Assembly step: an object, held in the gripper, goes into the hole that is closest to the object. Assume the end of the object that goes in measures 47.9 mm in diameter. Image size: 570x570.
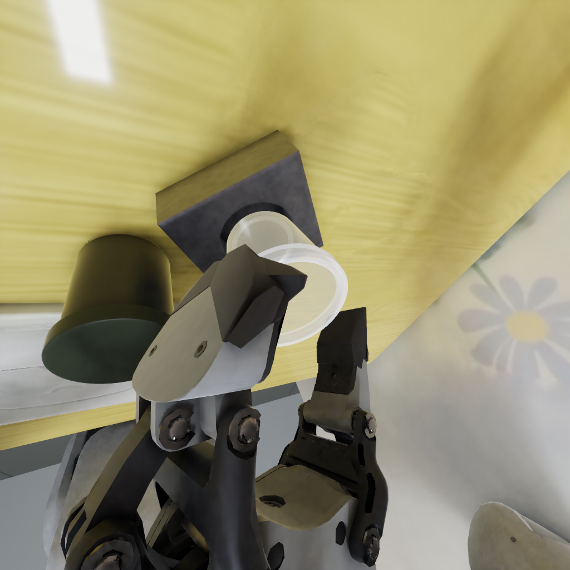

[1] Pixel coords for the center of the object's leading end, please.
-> x=262, y=243

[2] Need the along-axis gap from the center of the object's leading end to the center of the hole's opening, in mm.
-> 7.5 mm

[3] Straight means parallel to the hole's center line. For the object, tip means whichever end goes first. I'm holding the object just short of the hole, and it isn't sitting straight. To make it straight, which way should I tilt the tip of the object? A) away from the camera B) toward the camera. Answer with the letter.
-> B

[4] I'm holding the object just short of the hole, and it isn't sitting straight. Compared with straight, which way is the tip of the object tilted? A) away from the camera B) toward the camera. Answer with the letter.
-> A

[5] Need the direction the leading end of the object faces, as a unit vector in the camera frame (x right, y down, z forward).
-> [-0.29, -0.62, 0.73]

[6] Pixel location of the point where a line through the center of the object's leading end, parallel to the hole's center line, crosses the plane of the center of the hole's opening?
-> x=259, y=236

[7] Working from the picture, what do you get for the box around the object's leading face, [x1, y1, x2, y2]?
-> [226, 210, 295, 272]

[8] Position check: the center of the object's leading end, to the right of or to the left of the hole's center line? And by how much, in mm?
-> right, 0.6 mm

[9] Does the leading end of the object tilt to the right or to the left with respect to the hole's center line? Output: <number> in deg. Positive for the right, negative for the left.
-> 1

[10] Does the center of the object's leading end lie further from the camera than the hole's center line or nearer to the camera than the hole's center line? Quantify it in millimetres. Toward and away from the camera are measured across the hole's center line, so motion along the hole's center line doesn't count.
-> nearer, 0.5 mm

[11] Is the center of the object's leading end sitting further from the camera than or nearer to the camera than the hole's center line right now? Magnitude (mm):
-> nearer, 0.5 mm

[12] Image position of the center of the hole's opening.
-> x=258, y=237

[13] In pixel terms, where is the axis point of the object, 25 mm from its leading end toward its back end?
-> x=272, y=266
